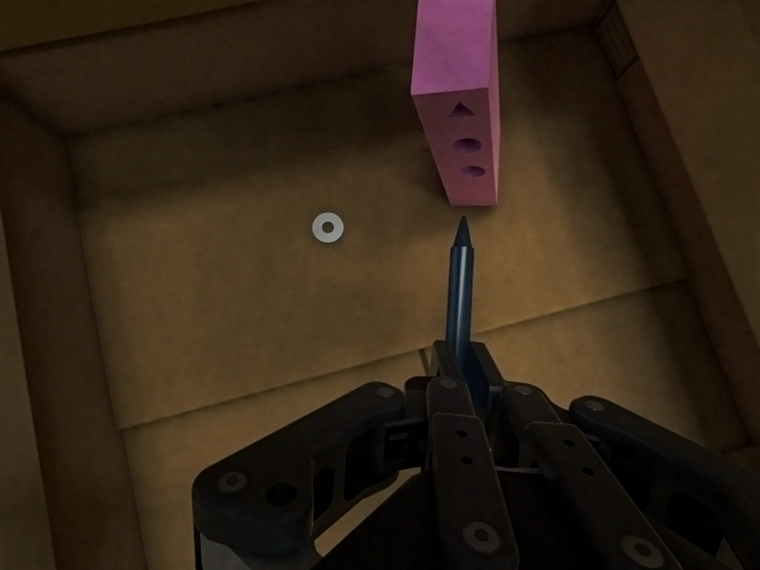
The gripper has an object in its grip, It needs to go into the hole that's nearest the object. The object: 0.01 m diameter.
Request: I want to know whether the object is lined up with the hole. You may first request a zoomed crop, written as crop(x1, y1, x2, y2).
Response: crop(360, 90, 560, 290)
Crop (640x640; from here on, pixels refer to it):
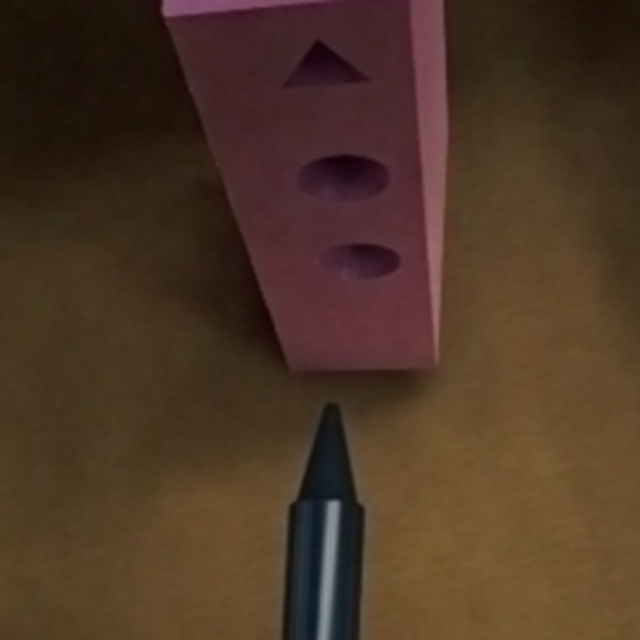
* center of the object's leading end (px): (332, 404)
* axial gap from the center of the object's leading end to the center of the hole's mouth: 30 mm
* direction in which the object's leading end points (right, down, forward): [0.08, -0.98, 0.17]
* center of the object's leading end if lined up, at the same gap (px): (330, 392)
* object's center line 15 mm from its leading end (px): (326, 513)
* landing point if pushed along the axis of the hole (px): (344, 194)
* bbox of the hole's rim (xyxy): [295, 154, 391, 201]
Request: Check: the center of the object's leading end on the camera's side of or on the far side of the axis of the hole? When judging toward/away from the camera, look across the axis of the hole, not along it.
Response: far side
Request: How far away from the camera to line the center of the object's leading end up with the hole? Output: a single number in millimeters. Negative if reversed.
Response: -4
